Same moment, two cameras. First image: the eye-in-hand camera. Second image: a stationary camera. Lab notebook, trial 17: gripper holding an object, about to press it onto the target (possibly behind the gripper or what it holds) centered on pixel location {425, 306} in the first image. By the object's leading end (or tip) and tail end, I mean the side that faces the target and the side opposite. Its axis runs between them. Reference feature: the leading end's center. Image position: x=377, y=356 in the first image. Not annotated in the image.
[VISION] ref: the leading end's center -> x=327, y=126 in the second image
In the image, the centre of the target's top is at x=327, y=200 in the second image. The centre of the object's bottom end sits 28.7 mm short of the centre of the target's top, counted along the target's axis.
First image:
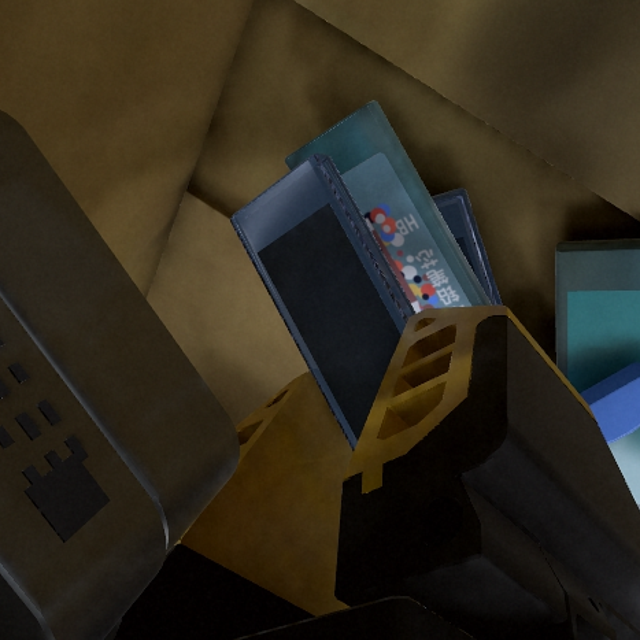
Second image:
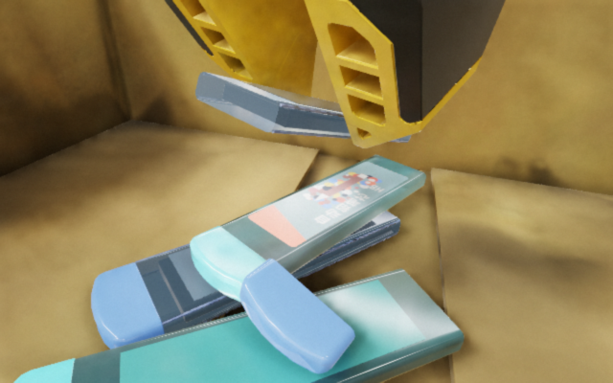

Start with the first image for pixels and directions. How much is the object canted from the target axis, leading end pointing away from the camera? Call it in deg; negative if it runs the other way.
13.1
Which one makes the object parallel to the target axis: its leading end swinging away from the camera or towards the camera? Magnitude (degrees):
13.1 deg towards
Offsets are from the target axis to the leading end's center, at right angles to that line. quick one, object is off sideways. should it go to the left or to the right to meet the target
to the right
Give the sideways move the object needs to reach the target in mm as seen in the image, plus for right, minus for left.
+5.7 mm
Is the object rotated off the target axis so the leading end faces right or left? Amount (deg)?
12.1 deg right
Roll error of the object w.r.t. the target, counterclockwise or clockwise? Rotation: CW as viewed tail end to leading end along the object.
Counterclockwise
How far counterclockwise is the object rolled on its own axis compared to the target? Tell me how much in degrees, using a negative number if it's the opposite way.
4.4
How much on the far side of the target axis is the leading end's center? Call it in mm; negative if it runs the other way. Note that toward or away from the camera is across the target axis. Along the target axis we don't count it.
2.9
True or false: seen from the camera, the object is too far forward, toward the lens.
False
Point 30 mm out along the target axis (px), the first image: x=400, y=360
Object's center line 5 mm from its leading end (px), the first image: x=369, y=361
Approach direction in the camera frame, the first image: [0.32, -0.46, 0.83]
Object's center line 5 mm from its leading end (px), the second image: x=332, y=114
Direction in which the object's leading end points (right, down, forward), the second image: [-0.30, 0.90, 0.31]
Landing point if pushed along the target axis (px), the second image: x=321, y=192
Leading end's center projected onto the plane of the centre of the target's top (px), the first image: x=404, y=305
